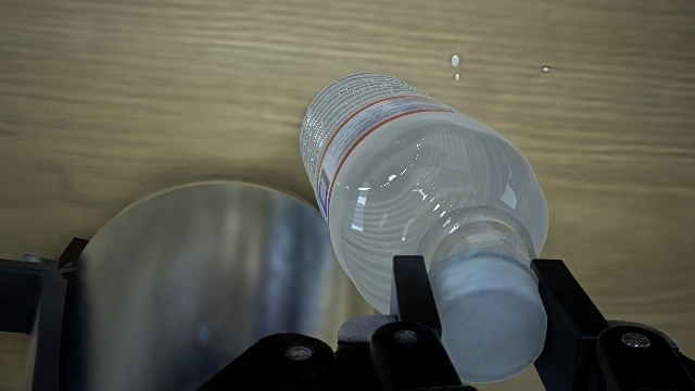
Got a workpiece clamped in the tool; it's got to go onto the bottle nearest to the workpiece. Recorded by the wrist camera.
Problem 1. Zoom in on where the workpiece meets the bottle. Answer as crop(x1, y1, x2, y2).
crop(370, 151, 610, 391)
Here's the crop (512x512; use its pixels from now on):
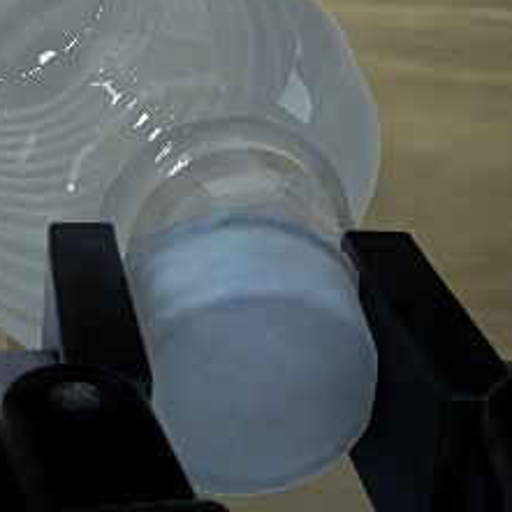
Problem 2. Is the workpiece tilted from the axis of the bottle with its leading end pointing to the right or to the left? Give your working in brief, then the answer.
Leading end at x=228, y=325
10 mm back along its center line: x=244, y=385
If it were straight, that would be at x=259, y=365
The difference has a component of 12.5 px to the left
At about 9.73 px/mm, that's 12.5 / 9.73 = 1.3 mm
Its back end leans asin(1.3 / 10) = 7° that way, so its leading end points to the right
So: right
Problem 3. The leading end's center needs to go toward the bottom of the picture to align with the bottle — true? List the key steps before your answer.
Leading end at x=228, y=325, bottle at x=255, y=279
Gap along the axis ≈ 6.4 mm
Pushed straight on, it lands at x=210, y=301
Its miss has a component of 19.9 px toward the bottom of the picture
Scale that way ≈ 8.54 px/mm
Offset = 19.9 / 8.54 = 2.3 mm
So: no
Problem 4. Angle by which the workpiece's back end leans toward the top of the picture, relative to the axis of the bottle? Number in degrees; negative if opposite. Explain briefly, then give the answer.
Leading end at x=228, y=325
10 mm back along its center line: x=244, y=385
If it were straight, that would be at x=259, y=365
The difference has a component of 20.4 px toward the bottom of the picture
At about 9.25 px/mm, that's 20.4 / 9.25 = 2.2 mm
Its back end leans asin(2.2 / 10) = 13° that way, so its leading end points toward the top of the picture
So: -13
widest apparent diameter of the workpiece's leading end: 276 px
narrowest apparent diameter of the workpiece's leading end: 220 px
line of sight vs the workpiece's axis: 37 degrees
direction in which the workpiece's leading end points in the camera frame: [0.00, -0.47, 0.88]
